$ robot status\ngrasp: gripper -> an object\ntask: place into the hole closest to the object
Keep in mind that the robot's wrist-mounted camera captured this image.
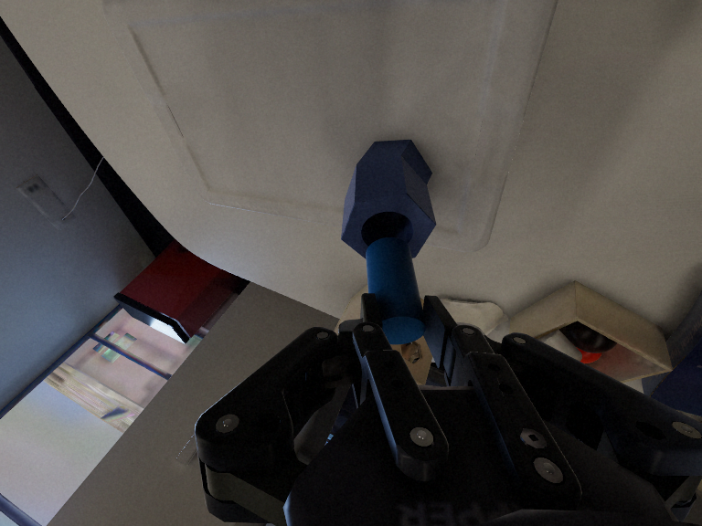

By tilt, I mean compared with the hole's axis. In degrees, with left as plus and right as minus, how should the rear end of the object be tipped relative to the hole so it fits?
+2.9°

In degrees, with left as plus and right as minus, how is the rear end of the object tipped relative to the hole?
-2.9°

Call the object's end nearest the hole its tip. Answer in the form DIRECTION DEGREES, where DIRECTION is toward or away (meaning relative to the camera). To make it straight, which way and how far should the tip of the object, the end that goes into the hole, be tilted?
away 2.0

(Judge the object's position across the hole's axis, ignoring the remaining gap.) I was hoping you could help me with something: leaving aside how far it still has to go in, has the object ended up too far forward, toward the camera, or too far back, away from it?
back
